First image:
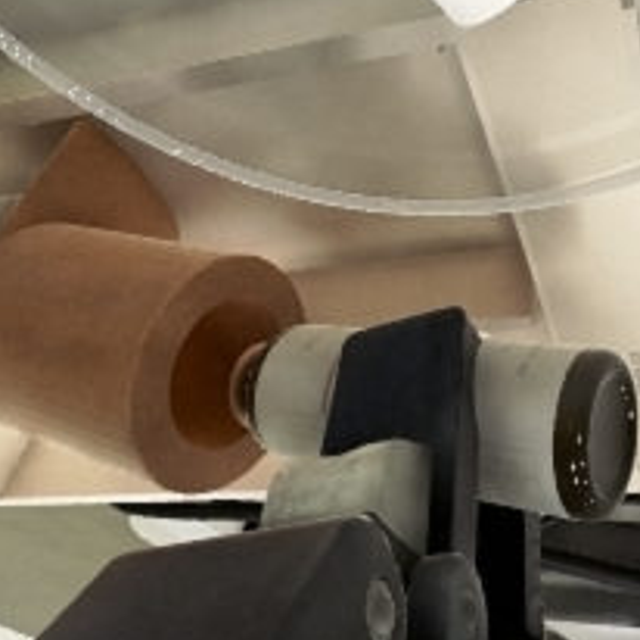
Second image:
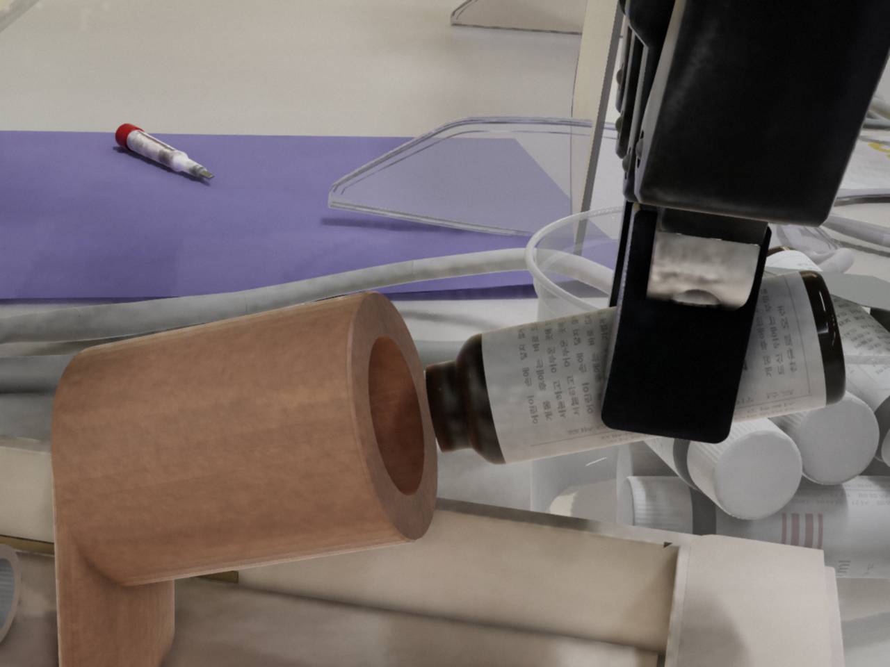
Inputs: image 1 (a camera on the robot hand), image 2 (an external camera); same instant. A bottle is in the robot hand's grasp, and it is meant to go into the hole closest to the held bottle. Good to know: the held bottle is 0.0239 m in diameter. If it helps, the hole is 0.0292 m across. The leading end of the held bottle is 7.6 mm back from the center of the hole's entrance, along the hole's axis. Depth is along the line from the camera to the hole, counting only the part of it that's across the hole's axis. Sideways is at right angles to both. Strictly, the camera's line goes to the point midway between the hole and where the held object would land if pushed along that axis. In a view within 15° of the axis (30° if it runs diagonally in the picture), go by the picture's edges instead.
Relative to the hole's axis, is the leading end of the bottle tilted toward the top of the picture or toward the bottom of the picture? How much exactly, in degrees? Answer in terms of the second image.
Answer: 1° down
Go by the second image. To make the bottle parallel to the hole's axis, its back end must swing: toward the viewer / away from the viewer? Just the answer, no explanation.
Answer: toward
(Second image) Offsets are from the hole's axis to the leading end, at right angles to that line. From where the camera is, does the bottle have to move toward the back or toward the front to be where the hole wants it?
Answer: back
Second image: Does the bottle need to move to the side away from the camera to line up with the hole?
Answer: Yes
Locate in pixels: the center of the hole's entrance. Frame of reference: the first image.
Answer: (230, 373)
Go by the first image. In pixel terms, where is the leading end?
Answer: (262, 385)
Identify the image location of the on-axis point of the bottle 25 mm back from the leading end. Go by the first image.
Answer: (365, 399)
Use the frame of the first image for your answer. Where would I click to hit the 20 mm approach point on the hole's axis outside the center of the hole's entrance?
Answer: (312, 395)
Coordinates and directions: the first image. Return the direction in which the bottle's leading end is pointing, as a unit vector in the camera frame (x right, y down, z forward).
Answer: [-0.85, 0.02, 0.53]
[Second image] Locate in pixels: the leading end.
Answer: (436, 409)
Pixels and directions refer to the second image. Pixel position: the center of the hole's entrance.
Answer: (397, 415)
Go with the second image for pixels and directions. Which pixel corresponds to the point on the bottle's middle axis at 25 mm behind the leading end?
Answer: (574, 383)
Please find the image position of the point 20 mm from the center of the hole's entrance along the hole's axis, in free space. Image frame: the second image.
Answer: (504, 396)
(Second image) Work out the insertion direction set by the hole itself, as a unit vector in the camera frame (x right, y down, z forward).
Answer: [-0.95, 0.18, 0.26]
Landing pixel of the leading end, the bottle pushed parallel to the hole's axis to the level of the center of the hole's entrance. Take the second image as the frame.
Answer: (395, 416)
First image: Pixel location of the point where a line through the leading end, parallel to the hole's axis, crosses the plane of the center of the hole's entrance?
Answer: (233, 377)
